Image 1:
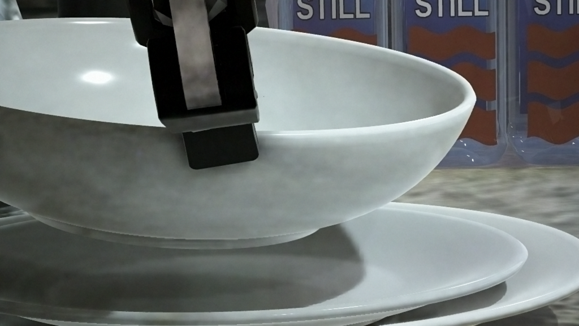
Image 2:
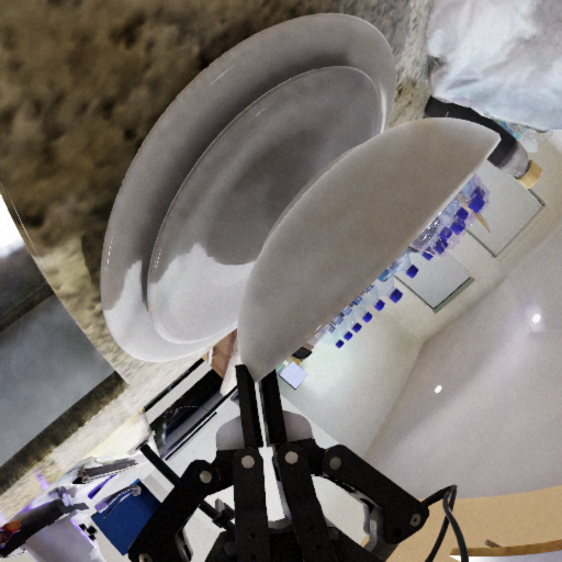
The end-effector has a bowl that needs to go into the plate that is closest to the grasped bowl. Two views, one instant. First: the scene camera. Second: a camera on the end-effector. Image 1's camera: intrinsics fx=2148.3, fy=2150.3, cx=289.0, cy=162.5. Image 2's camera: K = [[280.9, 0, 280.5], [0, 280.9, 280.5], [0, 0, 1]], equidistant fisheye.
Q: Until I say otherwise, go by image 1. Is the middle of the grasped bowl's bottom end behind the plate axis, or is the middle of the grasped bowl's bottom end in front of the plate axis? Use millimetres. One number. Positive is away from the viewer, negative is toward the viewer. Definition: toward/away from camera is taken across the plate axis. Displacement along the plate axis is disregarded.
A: 15.3
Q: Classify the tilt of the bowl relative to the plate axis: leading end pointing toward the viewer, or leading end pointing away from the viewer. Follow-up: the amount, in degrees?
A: Away, 5.1°
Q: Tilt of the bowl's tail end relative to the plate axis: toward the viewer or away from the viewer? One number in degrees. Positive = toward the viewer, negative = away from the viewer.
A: 5.1
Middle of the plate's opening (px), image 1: (221, 250)
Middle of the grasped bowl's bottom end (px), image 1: (174, 208)
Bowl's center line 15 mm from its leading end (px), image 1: (176, 168)
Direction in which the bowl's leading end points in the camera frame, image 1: [-0.07, 0.97, 0.22]
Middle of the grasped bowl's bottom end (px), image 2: (325, 209)
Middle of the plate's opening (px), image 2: (289, 225)
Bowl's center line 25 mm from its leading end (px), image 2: (352, 235)
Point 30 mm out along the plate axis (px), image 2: (324, 252)
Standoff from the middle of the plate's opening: 13.0 mm
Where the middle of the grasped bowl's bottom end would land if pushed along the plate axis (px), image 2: (309, 198)
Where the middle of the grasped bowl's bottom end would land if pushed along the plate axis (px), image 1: (175, 244)
